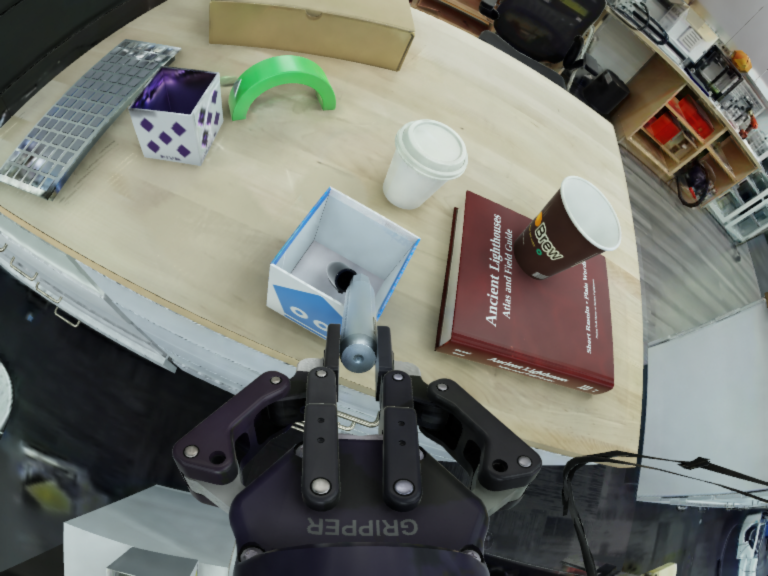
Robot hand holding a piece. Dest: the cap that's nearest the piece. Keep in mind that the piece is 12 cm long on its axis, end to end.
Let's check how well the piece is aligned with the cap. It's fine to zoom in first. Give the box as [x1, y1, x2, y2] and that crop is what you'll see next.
[320, 210, 430, 320]
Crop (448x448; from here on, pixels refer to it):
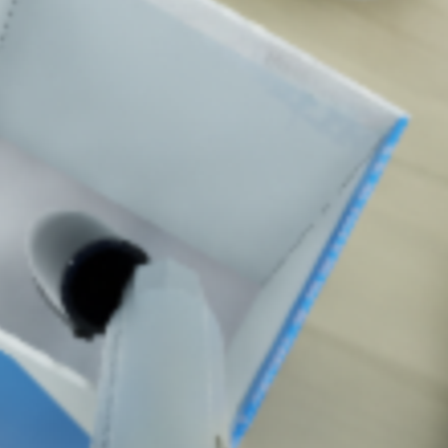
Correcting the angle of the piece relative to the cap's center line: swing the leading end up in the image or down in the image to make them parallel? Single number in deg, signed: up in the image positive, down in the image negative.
-3
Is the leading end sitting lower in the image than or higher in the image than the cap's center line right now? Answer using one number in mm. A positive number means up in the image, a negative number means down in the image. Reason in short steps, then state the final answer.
Leading end at (164, 297), cap at (109, 288)
Gap along the axis ≈ 36.0 mm
Pushed straight in, it lands at (112, 254)
Its miss has a component of 33.5 px up in the image
Scale that way ≈ 4.45 px/mm
Offset = 33.5 / 4.45 = 7.5 mm
Final answer: +7.5
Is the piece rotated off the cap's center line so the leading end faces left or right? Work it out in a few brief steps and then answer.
Leading end at (164, 297)
50 mm back along its center line: (159, 397)
If it were straight, that would be at (257, 376)
The difference has a component of 92.8 px left
At about 5.79 px/mm, that's 92.8 / 5.79 = 16.0 mm
Its tail end leans asin(16.0 / 50) = 19° that way, so its leading end points right
Final answer: right
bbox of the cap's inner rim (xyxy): [70, 248, 148, 327]
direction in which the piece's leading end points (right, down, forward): [-0.05, -0.34, 0.94]
